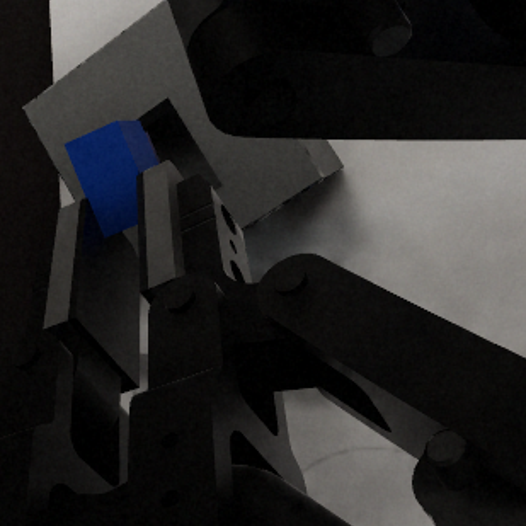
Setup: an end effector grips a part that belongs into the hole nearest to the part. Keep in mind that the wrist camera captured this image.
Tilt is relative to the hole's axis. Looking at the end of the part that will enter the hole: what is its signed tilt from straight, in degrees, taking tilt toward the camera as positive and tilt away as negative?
-9°
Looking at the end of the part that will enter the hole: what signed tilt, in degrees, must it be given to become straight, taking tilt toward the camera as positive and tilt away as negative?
9°
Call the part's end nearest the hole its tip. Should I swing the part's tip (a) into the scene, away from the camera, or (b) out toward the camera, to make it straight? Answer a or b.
b
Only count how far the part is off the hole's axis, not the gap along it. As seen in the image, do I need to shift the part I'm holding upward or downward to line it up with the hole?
upward
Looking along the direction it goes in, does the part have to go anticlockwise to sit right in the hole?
Yes
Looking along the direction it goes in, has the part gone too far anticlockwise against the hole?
No
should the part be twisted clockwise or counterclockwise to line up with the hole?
counterclockwise
